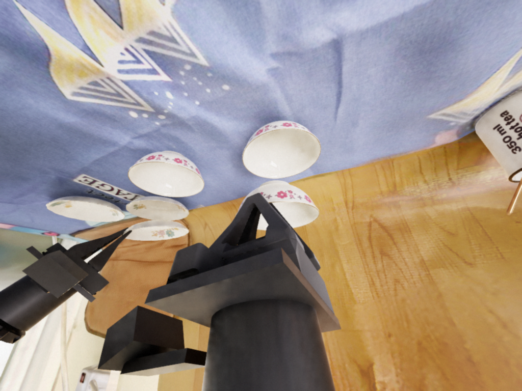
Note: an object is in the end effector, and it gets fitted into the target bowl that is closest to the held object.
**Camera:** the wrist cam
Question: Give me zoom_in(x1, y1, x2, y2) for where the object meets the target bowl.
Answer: zoom_in(180, 90, 330, 240)
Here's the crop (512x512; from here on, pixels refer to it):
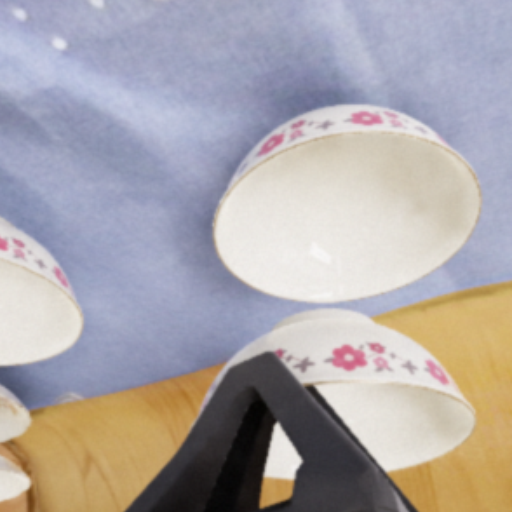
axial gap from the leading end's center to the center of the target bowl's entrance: 30 mm
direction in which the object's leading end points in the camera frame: [-0.03, -0.89, 0.45]
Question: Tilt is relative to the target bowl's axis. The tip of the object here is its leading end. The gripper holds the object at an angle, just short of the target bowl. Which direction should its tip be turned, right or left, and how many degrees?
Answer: Left, 2 degrees
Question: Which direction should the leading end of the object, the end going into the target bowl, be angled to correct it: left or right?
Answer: left
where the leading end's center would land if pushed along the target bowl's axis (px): (314, 265)
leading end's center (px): (322, 337)
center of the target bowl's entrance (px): (345, 232)
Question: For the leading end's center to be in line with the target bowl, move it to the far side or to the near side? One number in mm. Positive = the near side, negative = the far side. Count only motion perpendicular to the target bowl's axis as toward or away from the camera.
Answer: 17
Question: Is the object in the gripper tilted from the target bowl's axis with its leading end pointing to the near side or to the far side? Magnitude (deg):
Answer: far side, 1 degree
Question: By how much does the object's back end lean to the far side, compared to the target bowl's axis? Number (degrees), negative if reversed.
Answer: -1
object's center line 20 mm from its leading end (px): (326, 389)
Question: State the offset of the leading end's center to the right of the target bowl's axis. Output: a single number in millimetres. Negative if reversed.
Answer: -12
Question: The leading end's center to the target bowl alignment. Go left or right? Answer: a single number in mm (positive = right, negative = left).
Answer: 12
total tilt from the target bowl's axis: 2 degrees
